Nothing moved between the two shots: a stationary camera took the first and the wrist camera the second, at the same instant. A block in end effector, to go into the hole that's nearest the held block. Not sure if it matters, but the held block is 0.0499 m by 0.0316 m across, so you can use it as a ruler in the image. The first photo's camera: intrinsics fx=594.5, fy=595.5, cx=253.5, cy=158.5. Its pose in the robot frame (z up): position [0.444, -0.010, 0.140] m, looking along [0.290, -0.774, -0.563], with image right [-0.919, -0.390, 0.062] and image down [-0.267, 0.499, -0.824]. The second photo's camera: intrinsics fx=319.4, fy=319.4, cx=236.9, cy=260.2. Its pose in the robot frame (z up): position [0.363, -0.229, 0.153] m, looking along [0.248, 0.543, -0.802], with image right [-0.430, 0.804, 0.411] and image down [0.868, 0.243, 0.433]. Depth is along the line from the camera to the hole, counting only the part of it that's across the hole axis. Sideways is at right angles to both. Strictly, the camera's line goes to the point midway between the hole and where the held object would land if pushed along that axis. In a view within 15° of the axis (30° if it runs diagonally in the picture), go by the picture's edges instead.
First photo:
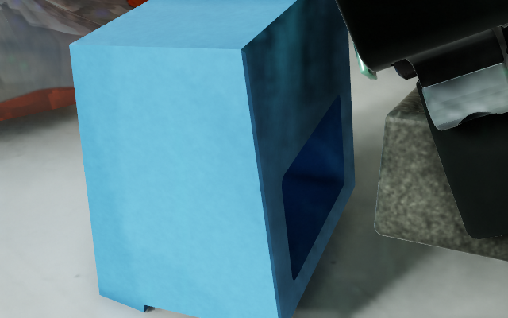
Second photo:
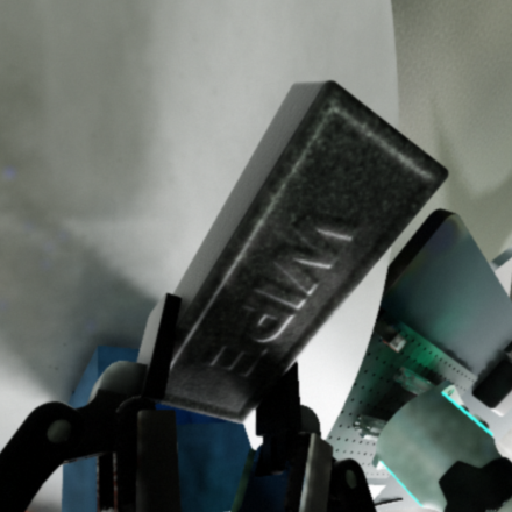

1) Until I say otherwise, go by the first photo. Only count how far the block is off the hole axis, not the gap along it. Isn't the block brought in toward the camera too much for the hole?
Yes
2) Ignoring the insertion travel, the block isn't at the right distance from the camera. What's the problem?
It's too close to the camera.
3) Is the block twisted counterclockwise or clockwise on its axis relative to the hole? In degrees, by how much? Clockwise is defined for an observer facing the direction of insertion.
14° clockwise
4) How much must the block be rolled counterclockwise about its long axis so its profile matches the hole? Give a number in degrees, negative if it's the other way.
14
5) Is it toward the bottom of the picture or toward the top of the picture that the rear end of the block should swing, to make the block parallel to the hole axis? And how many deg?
3° up
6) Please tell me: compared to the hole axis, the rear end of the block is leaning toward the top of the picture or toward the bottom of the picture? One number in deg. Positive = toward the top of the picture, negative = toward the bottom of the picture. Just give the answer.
-3
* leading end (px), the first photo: [398, 148]
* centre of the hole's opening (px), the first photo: [318, 181]
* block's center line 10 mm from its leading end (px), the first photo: [435, 154]
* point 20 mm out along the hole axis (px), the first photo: [386, 189]
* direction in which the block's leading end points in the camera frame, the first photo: [-0.91, -0.16, 0.39]
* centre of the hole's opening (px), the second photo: [176, 392]
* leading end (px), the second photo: [192, 383]
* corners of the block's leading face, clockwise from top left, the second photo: [143, 343], [234, 371], [243, 426], [134, 400]
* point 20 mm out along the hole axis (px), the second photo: [194, 367]
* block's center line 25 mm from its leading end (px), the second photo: [218, 345]
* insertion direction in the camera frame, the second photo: [-0.50, 0.76, 0.40]
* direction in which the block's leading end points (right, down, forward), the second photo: [-0.50, 0.79, 0.35]
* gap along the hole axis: 22.2 mm
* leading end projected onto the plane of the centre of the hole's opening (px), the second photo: [171, 411]
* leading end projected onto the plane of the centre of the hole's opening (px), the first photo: [320, 141]
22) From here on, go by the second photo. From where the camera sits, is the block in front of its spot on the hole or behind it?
in front
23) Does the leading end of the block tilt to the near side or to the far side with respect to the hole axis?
near side
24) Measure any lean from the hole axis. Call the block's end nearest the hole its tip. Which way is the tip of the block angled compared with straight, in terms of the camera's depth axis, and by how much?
Toward the camera, 3°
